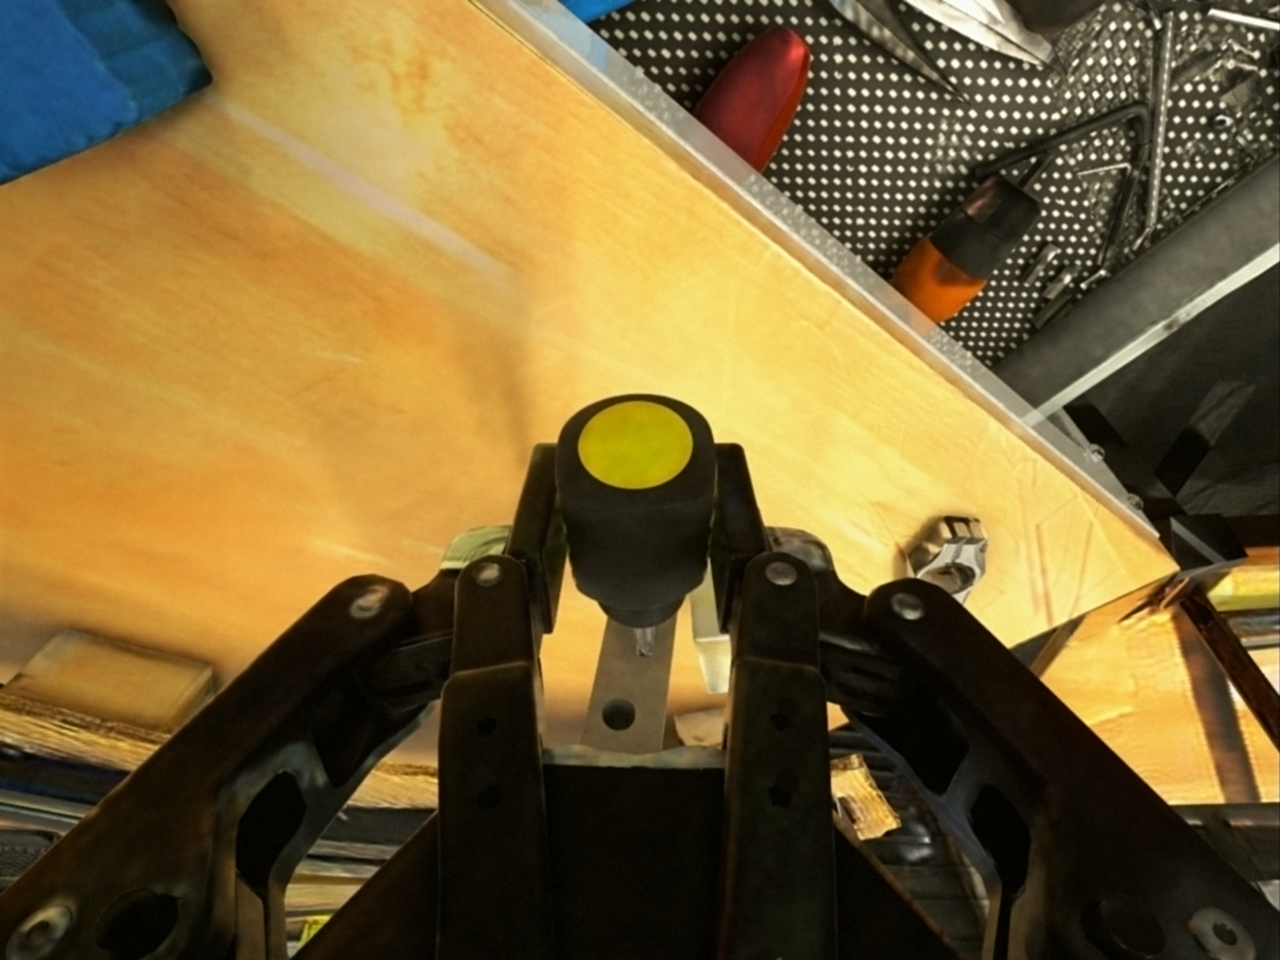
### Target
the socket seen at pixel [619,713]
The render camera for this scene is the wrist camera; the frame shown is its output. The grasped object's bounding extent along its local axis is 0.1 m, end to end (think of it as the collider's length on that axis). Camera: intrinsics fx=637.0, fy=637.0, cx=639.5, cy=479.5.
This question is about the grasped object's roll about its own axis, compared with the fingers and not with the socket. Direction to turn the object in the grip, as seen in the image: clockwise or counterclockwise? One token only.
counterclockwise
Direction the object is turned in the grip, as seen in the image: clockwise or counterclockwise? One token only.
clockwise
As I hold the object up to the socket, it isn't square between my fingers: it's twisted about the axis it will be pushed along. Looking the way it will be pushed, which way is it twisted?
Clockwise
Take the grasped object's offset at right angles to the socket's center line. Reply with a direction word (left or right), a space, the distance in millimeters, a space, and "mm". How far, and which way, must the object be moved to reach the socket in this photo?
left 6 mm
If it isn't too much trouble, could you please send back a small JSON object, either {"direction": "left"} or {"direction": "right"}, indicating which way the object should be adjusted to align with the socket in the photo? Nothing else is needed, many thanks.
{"direction": "left"}
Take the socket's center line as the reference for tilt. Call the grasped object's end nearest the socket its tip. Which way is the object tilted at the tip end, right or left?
Right
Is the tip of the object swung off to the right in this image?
Yes.
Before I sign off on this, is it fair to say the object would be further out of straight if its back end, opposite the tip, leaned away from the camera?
No
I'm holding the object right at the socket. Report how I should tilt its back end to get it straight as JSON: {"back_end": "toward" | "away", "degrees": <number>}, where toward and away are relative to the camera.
{"back_end": "away", "degrees": 7}
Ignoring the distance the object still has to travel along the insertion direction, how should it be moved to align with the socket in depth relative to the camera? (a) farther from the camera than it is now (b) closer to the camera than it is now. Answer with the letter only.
b
